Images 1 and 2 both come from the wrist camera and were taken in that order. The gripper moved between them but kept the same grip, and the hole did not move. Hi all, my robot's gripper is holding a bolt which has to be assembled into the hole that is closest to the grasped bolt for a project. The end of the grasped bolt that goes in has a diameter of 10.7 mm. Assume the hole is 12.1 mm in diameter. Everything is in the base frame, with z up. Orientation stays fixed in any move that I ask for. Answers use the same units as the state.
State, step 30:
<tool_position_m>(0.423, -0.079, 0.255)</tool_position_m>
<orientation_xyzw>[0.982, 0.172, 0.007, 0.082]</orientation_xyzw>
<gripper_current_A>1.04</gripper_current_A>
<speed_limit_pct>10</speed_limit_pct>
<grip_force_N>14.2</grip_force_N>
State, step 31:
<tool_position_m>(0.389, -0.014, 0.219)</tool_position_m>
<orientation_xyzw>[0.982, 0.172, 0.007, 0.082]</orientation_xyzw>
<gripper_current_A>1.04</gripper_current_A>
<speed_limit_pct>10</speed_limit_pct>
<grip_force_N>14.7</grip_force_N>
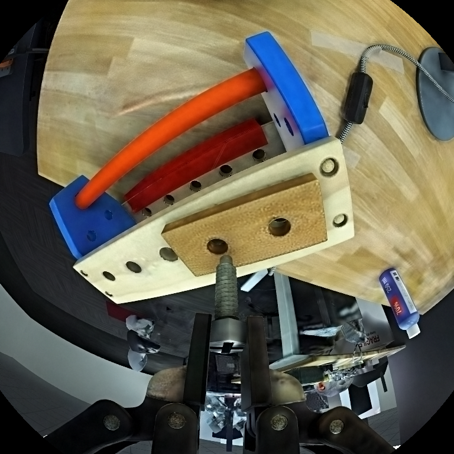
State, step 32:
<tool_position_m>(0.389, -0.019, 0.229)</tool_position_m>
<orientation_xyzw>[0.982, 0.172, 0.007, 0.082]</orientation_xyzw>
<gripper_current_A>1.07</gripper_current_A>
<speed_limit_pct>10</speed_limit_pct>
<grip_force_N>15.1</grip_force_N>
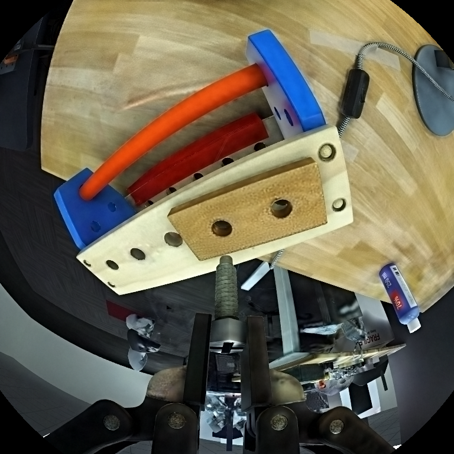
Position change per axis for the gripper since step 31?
(0.000, -0.005, 0.010)

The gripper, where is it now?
(0.389, -0.019, 0.229)
